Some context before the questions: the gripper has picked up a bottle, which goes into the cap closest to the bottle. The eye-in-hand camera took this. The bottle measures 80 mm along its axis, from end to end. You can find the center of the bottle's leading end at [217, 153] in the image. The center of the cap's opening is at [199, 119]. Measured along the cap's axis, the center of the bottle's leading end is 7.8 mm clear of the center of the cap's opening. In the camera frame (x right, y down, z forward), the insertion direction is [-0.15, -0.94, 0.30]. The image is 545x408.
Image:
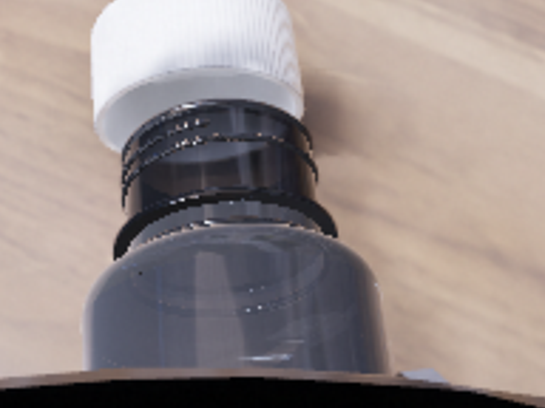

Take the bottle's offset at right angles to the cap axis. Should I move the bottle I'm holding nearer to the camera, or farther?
I should move it farther.

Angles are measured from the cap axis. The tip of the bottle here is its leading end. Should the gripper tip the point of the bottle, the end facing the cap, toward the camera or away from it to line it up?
Toward the camera

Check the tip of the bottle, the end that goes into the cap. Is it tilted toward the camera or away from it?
Away from it
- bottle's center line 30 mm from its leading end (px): [232, 315]
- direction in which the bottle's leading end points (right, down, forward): [-0.14, -0.89, 0.43]
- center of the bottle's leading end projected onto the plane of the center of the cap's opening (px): [213, 112]
